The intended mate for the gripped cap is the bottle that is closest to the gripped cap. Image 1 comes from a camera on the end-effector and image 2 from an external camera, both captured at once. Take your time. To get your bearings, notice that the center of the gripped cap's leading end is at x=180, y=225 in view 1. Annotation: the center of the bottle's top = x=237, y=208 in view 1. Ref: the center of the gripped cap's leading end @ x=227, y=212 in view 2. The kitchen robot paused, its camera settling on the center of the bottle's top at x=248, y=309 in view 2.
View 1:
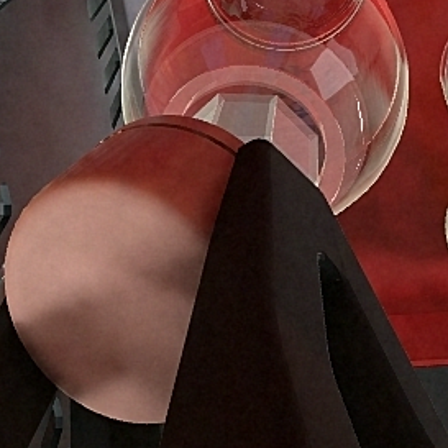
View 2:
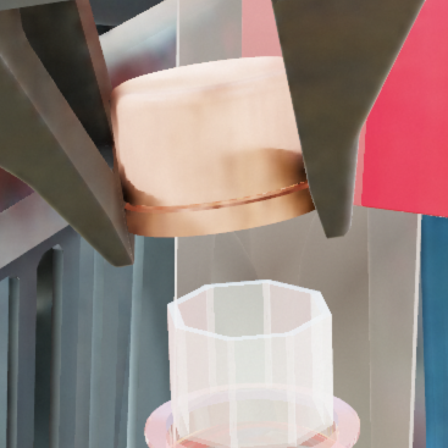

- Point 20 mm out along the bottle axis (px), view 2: x=244, y=178
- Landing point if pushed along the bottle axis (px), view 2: x=229, y=293
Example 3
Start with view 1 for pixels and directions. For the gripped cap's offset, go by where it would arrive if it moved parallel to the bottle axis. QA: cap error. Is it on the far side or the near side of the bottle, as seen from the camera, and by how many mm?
Near side, 2 mm
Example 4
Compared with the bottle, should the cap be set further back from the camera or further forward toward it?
Further back
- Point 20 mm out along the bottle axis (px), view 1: x=222, y=287
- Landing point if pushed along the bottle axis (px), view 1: x=194, y=182
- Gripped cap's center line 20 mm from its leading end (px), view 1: x=116, y=304
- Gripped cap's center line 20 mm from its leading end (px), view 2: x=206, y=77
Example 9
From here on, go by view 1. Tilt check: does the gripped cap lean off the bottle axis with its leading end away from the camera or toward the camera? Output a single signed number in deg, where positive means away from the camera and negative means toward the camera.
1
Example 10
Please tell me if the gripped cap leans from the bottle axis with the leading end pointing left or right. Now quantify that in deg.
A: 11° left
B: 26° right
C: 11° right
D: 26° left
C
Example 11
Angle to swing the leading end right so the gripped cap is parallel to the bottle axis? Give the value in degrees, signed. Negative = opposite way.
-11
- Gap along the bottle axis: 13 mm
